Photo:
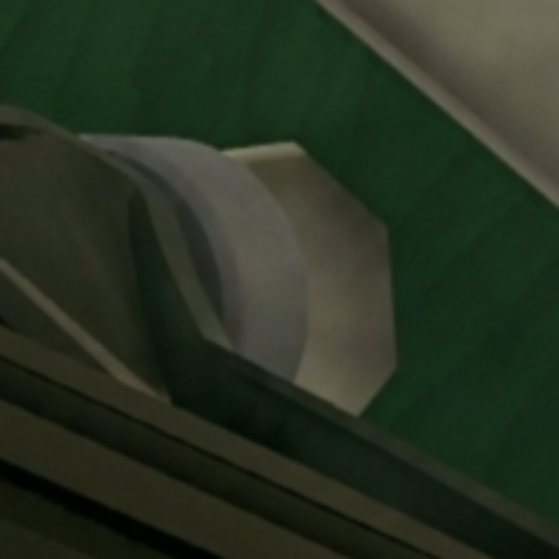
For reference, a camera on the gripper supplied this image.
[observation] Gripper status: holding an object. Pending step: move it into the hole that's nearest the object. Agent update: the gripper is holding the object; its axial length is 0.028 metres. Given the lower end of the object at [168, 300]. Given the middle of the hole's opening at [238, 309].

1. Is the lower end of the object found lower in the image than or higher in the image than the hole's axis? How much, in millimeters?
0.3 mm higher

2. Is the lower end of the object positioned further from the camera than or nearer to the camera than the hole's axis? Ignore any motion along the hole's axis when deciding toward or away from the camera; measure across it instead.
Nearer

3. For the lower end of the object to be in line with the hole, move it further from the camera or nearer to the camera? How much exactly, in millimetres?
4.1 mm further

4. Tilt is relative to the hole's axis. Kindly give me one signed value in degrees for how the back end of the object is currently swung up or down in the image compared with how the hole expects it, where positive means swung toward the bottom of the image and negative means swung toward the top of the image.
+4.9°

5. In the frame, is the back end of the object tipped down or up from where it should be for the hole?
down
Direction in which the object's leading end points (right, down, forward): [0.55, 0.04, 0.83]
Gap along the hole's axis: 18.5 mm
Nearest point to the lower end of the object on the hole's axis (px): [125, 301]
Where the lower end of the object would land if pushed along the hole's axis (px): [279, 308]
